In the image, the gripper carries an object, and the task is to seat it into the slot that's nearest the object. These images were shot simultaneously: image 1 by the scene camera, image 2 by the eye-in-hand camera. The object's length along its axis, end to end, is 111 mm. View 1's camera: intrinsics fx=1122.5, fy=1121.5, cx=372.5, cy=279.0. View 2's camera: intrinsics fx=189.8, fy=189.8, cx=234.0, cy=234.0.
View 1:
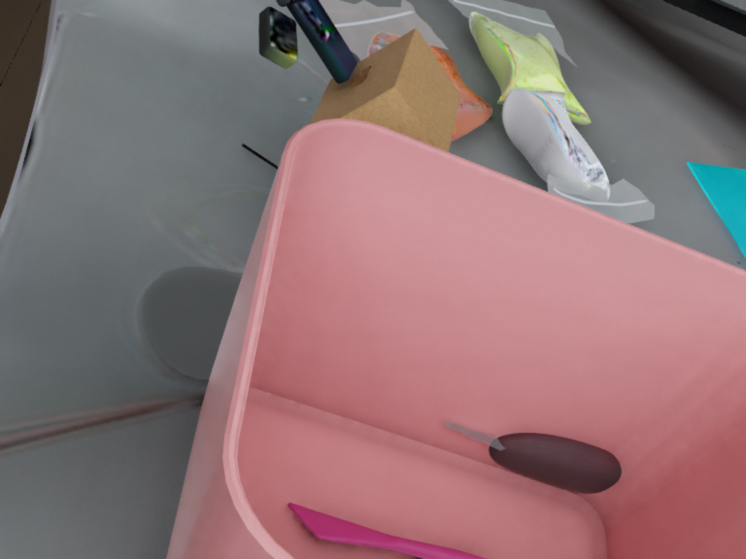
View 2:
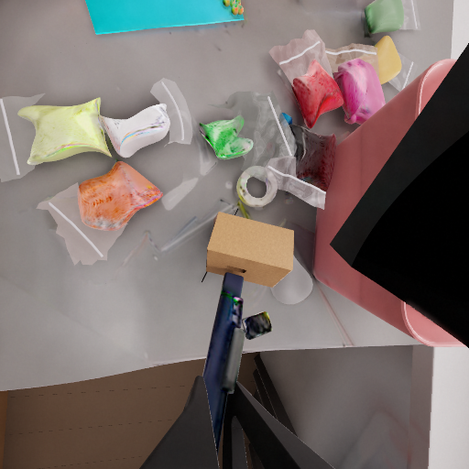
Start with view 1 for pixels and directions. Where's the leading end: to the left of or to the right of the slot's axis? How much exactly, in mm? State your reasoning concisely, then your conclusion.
Leading end at (348, 75), slot at (360, 77)
Gap along the axis ≈ 3.0 mm
Pushed straight in, it lands at (353, 81)
Its miss has a component of 8.6 px left
Scale that way ≈ 2.82 px/mm
Offset = 8.6 / 2.82 = 3.0 mm
Answer: Left, 3.0 mm

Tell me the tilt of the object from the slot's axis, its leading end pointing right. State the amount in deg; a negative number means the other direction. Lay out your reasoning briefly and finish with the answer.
Leading end at (348, 75)
20 mm back along its center line: (318, 27)
If it were straight, that would be at (316, 28)
The difference has a component of 2.9 px right
At about 2.88 px/mm, that's 2.9 / 2.88 = 1.0 mm
Its rear end leans asin(1.0 / 20) = 3° that way, so its leading end points left
Answer: -3
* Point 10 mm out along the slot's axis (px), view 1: (344, 54)
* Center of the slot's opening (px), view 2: (235, 269)
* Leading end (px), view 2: (234, 274)
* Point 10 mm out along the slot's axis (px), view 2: (232, 282)
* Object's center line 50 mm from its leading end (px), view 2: (217, 355)
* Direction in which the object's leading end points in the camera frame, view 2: [0.19, -0.79, 0.58]
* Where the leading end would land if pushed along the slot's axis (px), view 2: (235, 271)

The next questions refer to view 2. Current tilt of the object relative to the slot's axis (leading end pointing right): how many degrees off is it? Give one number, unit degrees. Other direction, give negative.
0

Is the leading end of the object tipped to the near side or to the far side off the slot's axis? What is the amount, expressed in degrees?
Far side, 3°

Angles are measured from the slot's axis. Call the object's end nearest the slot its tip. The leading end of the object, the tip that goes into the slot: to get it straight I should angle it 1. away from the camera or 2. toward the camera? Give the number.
2
